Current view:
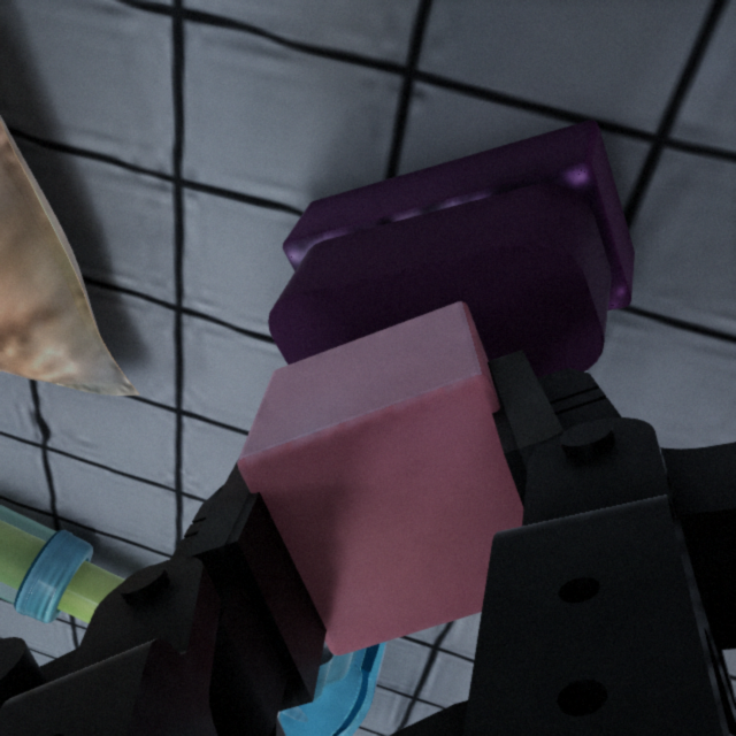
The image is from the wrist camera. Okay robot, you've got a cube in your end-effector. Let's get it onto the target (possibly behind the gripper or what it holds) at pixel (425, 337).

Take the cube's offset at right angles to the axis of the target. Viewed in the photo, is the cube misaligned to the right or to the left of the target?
Right

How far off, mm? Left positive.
-1 mm

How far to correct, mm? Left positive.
1 mm

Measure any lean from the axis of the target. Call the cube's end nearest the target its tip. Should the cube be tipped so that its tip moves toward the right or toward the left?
Its tip should move toward the right.

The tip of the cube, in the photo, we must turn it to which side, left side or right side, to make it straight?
right

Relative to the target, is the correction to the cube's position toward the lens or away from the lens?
Toward the lens

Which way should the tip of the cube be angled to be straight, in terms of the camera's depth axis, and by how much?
Toward the camera, 23°

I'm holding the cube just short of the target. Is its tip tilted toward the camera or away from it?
Away from the camera.
